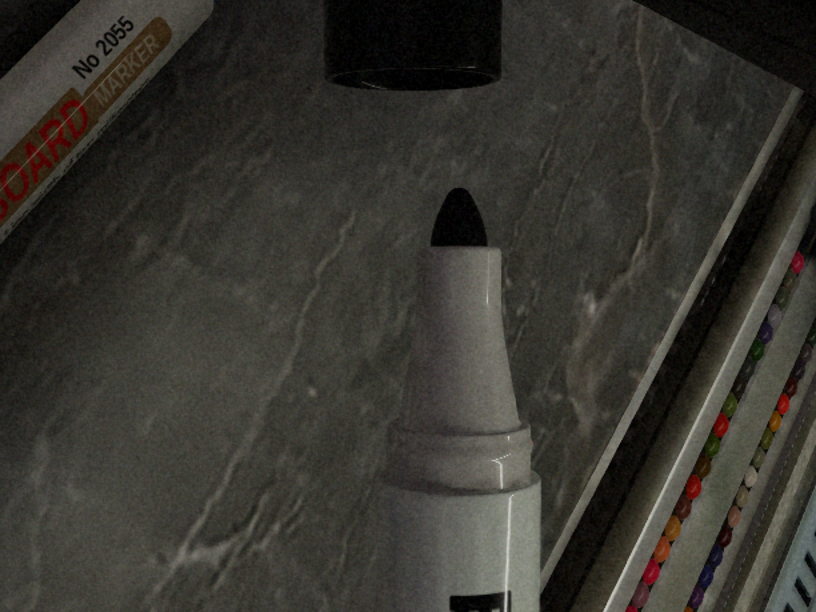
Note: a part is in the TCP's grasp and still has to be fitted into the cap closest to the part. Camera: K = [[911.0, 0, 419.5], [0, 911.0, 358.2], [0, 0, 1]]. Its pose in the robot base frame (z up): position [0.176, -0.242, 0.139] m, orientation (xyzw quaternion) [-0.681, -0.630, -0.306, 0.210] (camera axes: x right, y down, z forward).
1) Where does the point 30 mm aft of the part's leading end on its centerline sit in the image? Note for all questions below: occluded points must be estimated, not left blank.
x=458, y=548

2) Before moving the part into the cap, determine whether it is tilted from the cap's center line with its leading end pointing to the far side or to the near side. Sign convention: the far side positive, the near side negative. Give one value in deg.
4

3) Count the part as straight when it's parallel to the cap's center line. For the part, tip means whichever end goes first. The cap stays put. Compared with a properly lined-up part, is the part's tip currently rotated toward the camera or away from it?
The tip is rotated 4° away from the camera.

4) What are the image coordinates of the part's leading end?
x=459, y=187

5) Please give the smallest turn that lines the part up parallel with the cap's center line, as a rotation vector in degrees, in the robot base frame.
[0, 3, 3]

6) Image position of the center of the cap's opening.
x=412, y=80

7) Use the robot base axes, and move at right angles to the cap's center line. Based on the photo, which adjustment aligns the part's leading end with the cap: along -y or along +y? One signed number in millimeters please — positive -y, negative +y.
3

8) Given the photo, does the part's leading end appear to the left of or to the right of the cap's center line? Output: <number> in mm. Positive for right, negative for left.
4

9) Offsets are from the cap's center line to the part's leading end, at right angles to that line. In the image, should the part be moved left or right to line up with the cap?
Left

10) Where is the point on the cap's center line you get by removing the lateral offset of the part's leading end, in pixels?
x=413, y=187

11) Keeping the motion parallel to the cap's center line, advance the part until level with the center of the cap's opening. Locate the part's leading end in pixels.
x=459, y=80

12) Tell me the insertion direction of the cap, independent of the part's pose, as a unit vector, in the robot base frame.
[-1.00, 0.00, 0.02]

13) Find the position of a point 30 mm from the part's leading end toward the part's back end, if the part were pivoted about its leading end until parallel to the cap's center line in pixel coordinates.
x=457, y=539

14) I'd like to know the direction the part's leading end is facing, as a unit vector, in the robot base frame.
[-1.00, 0.05, -0.03]

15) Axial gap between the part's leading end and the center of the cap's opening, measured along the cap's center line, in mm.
8 mm

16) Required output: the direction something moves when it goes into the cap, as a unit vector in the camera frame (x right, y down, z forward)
[0.00, -0.99, -0.17]
